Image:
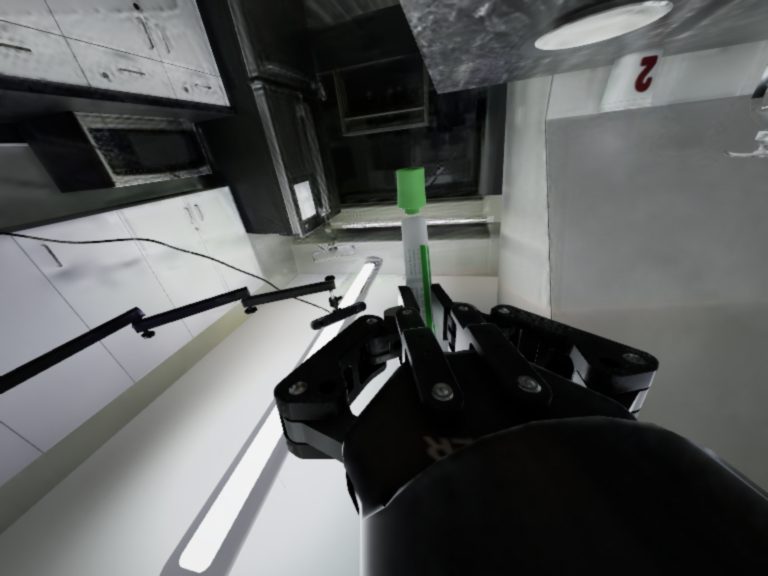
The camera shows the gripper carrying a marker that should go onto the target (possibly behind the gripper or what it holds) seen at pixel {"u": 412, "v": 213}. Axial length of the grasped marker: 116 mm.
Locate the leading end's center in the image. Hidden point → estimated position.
(413, 220)

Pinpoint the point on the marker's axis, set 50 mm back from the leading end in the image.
(419, 293)

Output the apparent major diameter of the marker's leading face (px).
25 px

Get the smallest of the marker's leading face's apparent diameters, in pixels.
8 px

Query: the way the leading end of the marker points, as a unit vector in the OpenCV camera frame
[-0.07, -1.00, 0.06]

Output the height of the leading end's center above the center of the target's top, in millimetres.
5.0 mm

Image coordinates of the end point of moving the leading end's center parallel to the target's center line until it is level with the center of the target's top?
(413, 212)

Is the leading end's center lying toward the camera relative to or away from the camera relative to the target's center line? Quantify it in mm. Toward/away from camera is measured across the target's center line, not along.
Unclear from this view: somewhere between 8.0 mm toward and 4.0 mm away. A closer look or another angle would help.

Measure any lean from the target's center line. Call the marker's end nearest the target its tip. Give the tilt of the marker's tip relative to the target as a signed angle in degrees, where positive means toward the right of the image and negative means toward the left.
-2°

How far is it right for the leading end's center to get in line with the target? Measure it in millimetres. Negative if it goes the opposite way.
-0.7

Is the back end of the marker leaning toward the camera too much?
Yes

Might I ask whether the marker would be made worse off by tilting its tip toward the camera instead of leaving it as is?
No

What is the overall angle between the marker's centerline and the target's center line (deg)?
33°
